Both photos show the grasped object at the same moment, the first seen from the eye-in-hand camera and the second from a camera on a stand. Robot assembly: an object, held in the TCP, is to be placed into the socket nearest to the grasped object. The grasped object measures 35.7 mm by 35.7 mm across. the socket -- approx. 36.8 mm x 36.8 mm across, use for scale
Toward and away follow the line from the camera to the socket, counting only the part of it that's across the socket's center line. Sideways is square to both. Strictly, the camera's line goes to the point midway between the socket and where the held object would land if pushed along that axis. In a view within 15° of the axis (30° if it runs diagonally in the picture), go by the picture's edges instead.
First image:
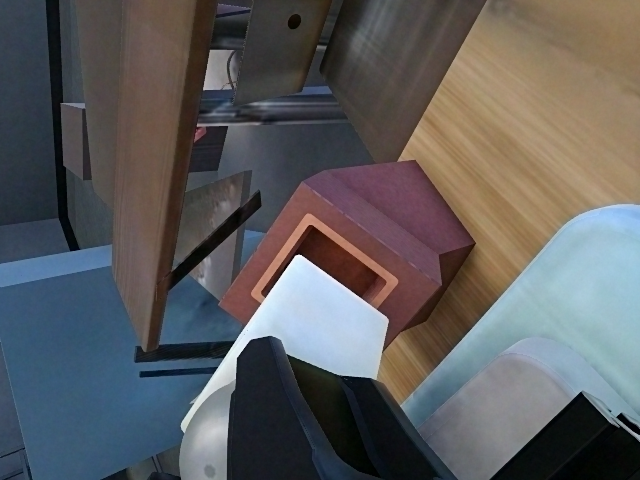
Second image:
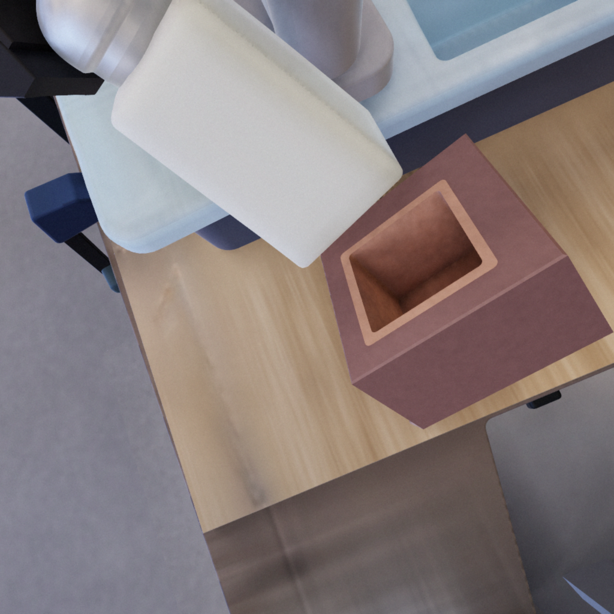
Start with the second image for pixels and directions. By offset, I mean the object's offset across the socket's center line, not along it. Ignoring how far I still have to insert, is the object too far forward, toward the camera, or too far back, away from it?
It's too far back.
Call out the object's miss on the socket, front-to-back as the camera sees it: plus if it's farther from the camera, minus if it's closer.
+4.1 mm
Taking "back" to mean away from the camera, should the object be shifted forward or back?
forward
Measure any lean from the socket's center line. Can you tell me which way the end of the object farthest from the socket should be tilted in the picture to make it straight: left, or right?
Right
